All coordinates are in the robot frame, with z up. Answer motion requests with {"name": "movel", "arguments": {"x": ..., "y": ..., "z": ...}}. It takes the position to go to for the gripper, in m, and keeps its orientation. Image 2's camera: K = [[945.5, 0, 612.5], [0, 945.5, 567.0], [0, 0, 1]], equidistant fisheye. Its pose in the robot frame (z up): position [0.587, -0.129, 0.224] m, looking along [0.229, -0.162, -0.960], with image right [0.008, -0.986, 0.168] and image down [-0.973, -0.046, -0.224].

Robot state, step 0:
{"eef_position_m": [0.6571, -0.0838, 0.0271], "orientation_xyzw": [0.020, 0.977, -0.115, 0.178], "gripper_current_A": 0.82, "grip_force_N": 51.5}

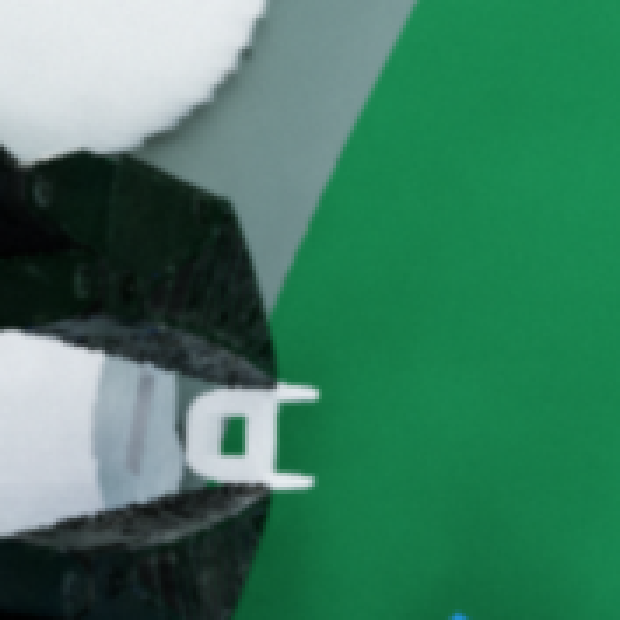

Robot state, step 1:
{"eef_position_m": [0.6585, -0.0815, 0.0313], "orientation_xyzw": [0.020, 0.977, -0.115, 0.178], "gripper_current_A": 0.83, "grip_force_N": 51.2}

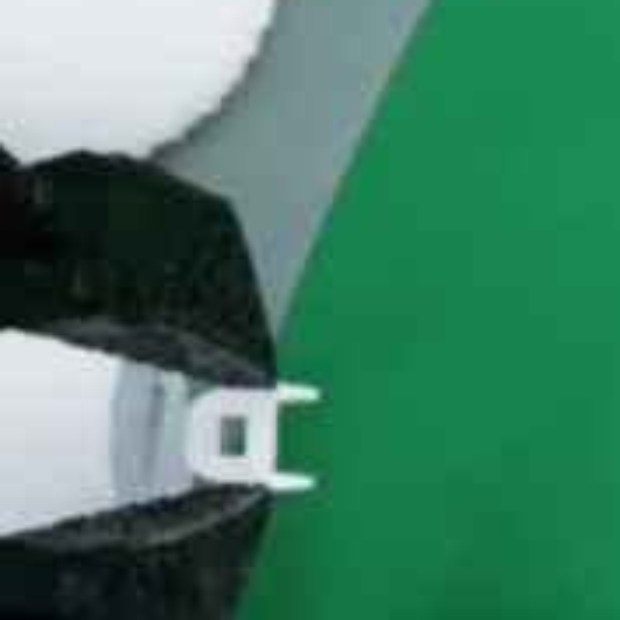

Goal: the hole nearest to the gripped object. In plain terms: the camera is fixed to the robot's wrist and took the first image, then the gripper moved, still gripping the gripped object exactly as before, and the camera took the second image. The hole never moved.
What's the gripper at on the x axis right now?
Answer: 0.6585 m
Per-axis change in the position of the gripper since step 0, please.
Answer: [0.0014, 0.0023, 0.0042]
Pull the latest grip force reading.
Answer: 51.2 N
